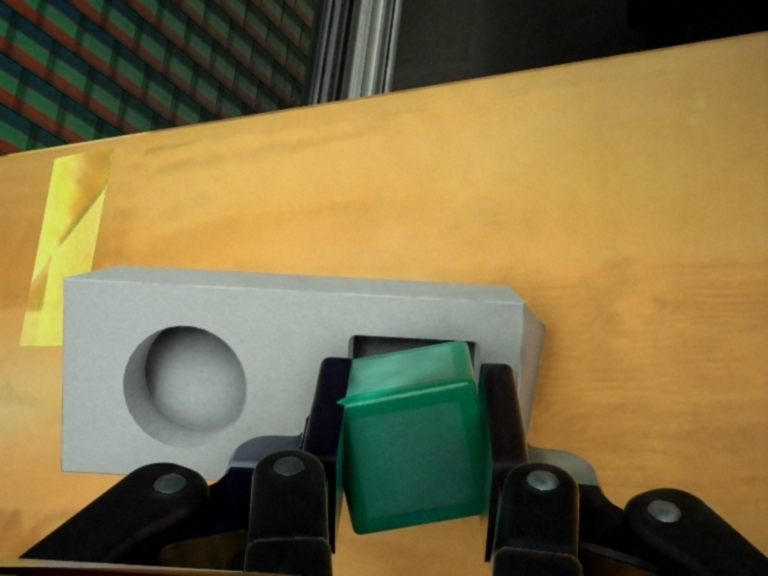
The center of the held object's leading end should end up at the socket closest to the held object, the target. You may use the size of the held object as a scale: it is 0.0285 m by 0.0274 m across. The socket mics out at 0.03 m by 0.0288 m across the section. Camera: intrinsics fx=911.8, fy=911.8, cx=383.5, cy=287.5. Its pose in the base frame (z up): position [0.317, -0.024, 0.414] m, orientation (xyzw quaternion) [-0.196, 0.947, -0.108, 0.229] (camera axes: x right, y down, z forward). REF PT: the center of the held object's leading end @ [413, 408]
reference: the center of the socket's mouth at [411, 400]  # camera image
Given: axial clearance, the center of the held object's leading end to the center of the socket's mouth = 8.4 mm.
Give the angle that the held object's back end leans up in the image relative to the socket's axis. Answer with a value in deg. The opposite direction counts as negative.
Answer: -6
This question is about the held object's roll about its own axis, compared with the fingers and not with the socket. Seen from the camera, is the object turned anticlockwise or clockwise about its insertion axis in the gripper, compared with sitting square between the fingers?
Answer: Anticlockwise
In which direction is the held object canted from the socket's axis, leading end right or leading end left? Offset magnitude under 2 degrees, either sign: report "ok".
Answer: ok
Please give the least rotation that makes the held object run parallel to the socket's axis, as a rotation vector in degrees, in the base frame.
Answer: [5, 3, 2]
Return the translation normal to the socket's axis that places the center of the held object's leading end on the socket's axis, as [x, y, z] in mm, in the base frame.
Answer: [0.4, 0.3, 0.2]
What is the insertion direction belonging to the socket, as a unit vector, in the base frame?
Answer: [0.47, -0.22, -0.85]
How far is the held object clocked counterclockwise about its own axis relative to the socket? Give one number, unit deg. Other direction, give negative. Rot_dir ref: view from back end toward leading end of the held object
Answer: +14
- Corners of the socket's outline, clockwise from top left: [348, 334], [480, 341], [473, 465], [343, 457]
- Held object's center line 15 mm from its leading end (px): [413, 433]
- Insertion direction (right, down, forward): [0.04, -0.10, 0.99]
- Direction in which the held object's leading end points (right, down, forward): [0.03, -0.21, 0.98]
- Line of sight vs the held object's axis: 19 degrees
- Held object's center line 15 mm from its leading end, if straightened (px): [412, 425]
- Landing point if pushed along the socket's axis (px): [413, 400]
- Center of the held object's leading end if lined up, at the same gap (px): [410, 408]
